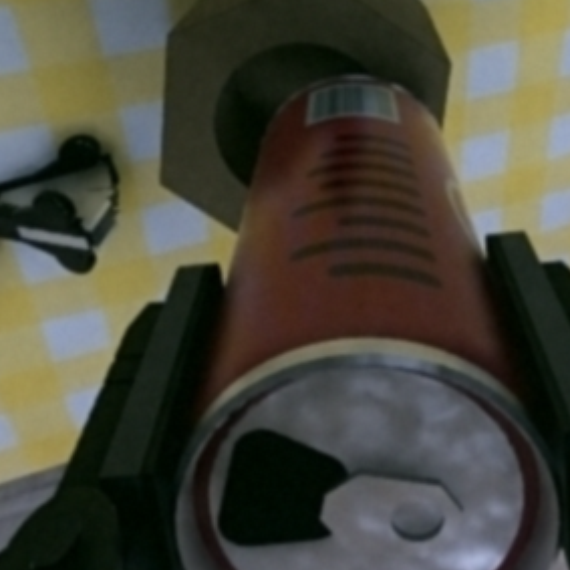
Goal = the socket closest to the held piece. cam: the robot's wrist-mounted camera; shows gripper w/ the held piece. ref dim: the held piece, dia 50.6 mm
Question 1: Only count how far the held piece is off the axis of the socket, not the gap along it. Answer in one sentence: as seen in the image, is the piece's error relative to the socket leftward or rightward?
Its error is rightward.
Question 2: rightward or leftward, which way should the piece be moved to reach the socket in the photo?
leftward
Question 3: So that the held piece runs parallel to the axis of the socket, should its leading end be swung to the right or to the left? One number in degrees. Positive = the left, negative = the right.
-1
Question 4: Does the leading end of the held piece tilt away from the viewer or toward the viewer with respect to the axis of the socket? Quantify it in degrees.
1° away
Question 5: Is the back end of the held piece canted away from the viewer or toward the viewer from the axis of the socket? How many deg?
1° toward
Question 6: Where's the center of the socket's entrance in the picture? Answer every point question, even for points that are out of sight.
(301, 126)
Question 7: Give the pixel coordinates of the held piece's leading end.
(353, 159)
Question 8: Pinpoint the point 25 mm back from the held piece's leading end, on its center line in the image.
(355, 218)
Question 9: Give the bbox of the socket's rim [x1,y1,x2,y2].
[214, 42, 390, 206]
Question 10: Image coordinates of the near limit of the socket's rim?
(306, 42)
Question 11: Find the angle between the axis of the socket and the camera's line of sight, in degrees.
29
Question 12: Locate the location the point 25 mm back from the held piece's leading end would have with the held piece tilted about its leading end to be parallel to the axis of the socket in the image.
(354, 220)
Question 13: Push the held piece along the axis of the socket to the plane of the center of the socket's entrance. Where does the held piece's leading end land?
(352, 132)
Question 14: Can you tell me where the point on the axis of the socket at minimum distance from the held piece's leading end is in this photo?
(297, 153)
